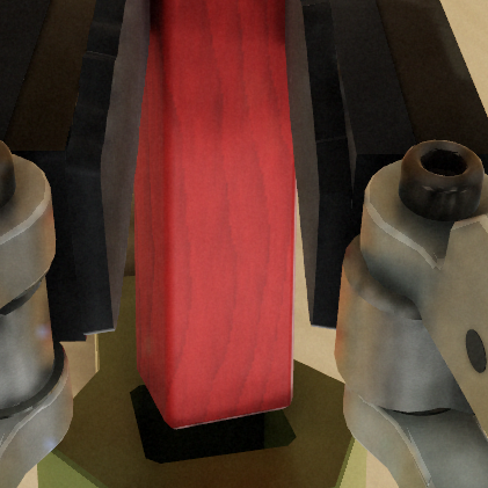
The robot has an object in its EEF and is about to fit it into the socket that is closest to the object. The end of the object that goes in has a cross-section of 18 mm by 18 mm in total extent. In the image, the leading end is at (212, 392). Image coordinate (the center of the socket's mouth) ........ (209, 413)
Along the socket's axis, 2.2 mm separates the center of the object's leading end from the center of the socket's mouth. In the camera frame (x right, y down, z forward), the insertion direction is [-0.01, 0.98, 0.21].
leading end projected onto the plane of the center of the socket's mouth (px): (212, 406)
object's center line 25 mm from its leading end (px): (213, 222)
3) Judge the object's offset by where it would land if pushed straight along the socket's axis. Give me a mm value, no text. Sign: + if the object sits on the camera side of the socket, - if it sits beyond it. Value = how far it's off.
-2
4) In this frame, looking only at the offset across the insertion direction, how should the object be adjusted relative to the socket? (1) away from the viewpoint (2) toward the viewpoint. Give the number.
2
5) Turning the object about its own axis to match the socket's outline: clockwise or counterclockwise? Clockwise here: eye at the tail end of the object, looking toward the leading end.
clockwise
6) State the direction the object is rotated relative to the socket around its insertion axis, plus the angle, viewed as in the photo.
counterclockwise, 7°
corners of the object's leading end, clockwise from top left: (134, 373), (250, 353), (296, 412), (167, 437)
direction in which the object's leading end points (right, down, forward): [-0.01, 0.98, 0.21]
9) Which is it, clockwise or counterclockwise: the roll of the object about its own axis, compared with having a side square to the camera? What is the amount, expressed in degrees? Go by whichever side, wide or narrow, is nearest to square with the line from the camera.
18° counterclockwise
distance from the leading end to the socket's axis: 2 mm
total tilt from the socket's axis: 1°
